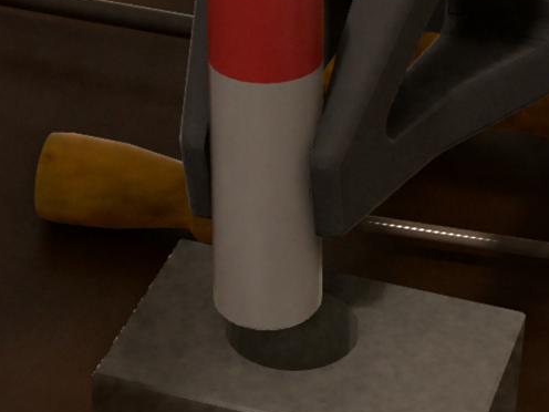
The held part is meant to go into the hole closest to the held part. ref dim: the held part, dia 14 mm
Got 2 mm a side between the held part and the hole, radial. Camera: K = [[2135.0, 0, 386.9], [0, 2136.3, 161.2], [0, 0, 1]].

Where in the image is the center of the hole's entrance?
(292, 327)

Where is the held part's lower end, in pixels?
(267, 302)

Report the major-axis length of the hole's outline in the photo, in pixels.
136 px

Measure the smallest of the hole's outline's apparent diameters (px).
84 px

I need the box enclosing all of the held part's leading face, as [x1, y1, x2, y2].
[214, 273, 321, 332]

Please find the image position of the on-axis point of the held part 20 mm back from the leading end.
(266, 170)

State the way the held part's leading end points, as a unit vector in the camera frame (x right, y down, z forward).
[-0.02, 0.87, 0.50]

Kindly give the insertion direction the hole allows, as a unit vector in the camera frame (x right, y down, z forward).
[-0.05, 0.83, 0.55]

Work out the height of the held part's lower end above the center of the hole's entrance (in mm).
5.7 mm

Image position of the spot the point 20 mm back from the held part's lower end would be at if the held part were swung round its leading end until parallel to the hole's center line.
(271, 175)

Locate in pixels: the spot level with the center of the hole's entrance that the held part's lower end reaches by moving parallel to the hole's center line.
(266, 336)

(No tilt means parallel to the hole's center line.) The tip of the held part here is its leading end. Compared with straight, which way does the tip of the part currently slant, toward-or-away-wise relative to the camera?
Toward the camera

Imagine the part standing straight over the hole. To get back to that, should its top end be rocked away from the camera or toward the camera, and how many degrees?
Toward the camera, 4 degrees.

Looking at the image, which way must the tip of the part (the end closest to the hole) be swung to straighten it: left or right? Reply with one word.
left

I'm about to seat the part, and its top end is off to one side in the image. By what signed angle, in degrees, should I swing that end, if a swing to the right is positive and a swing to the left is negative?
2°

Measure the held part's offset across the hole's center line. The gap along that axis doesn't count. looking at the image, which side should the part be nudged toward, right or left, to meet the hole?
right

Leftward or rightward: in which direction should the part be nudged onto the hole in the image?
Rightward

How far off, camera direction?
2.0 mm too close to the camera.

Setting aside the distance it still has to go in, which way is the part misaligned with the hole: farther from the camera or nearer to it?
Nearer

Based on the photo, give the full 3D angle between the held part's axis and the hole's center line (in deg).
4°
